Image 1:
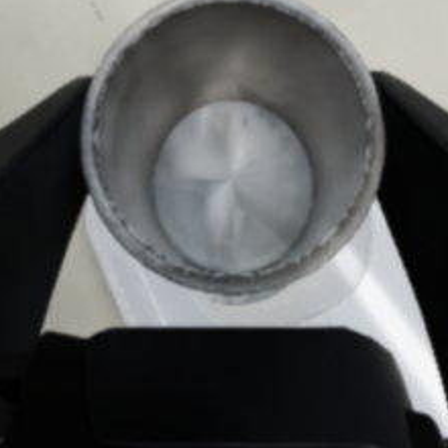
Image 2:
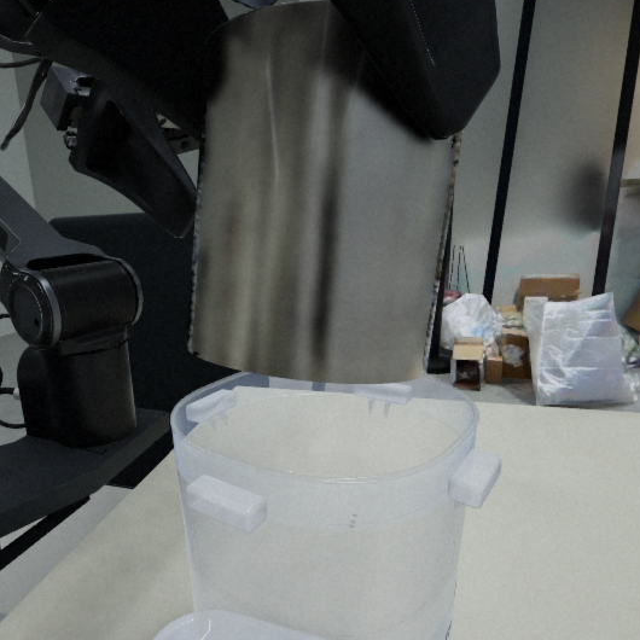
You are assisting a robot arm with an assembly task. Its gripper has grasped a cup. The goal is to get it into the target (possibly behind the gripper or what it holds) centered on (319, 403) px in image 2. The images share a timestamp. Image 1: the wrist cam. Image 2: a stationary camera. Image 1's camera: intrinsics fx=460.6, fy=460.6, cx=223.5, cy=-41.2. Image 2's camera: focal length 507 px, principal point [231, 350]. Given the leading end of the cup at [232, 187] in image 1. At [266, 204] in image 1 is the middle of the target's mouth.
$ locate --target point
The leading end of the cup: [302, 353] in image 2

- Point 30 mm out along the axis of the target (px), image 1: [271, 201]
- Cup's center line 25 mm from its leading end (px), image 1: [232, 169]
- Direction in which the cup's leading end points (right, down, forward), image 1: [0.02, 0.62, 0.79]
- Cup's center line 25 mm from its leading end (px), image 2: [312, 268]
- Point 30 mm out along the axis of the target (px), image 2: [318, 296]
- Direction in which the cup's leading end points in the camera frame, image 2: [-0.08, 0.98, 0.19]
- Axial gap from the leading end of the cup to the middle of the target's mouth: 1.1 cm
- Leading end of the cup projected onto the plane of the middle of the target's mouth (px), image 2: [303, 387]
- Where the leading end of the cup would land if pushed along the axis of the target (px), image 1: [232, 188]

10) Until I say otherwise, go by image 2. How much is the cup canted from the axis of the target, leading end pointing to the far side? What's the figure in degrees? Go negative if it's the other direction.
-5.7

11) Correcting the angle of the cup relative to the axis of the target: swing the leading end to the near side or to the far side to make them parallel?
Far side

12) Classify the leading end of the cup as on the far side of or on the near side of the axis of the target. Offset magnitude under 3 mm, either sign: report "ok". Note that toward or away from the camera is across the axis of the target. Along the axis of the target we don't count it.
Far side

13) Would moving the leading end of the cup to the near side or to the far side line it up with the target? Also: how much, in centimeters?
Near side, 1.3 cm

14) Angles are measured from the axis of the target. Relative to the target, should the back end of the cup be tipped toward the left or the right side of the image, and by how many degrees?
Toward the left side, 6.9 degrees

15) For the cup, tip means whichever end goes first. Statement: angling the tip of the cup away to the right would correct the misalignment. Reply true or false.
true

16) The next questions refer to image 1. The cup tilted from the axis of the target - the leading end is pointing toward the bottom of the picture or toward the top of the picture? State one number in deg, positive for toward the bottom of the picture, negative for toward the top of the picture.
8.9

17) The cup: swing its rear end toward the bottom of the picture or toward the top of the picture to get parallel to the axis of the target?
Down

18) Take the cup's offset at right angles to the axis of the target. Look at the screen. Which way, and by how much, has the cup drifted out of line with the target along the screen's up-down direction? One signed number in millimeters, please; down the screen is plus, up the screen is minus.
-5 mm
